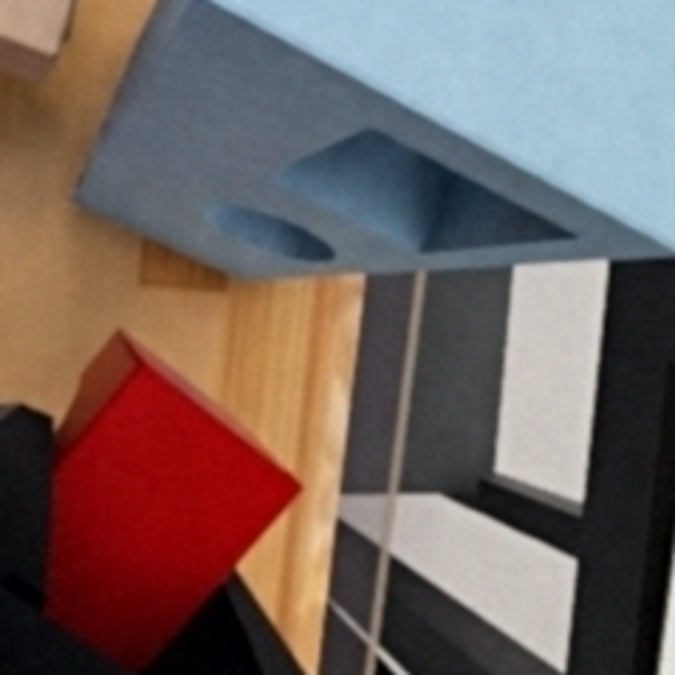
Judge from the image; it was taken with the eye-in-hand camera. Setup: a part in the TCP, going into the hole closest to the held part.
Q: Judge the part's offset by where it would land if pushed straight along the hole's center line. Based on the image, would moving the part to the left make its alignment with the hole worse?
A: Yes

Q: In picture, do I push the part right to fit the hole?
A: Yes

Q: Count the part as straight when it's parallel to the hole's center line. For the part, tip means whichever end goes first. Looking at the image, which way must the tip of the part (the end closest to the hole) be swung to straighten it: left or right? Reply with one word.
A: left
